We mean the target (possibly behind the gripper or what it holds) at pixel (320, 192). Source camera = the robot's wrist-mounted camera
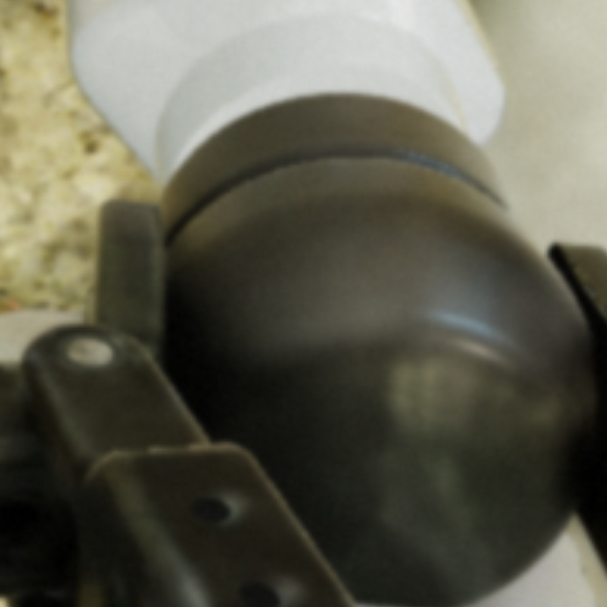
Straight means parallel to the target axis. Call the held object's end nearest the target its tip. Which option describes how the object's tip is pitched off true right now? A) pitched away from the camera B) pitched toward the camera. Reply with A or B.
A
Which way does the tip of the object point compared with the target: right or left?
Right
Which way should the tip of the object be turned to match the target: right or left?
Left
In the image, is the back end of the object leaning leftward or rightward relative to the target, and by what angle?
Leftward, 3°
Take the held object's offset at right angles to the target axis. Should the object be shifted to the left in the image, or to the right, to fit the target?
It should be shifted to the right.
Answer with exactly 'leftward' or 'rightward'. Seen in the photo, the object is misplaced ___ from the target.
leftward
